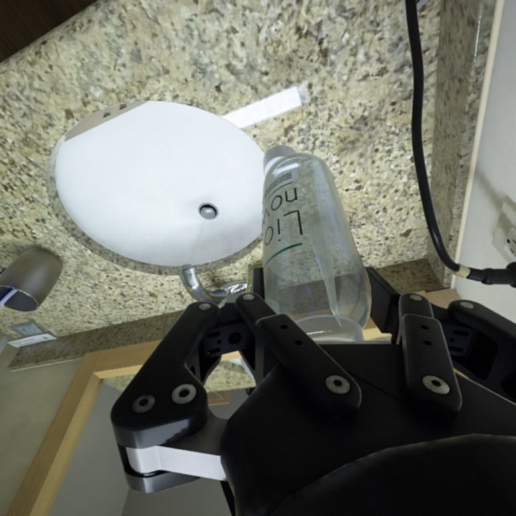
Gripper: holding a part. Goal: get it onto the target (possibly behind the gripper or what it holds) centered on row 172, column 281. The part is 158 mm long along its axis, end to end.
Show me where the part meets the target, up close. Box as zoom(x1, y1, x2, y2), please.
zoom(180, 50, 430, 300)
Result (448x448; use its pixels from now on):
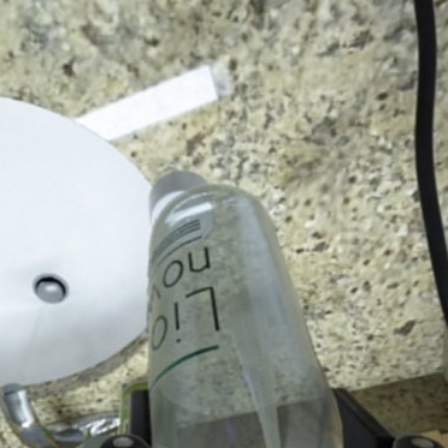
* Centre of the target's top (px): [182, 220]
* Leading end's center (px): [210, 237]
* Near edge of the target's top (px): [178, 190]
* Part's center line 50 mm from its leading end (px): [221, 311]
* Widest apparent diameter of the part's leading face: 121 px
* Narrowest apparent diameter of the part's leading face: 100 px
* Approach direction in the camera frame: [0.03, -0.71, 0.70]
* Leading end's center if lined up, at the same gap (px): [184, 259]
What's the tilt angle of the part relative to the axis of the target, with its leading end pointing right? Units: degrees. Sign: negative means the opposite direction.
-1
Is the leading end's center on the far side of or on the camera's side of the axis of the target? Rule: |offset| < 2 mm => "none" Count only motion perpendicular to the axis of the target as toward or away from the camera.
Camera's side
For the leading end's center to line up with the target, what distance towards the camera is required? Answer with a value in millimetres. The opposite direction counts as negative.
-9.7
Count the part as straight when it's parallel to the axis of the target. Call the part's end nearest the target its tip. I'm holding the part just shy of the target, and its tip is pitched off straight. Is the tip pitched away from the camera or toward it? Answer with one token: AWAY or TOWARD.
TOWARD
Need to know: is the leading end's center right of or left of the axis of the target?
Right
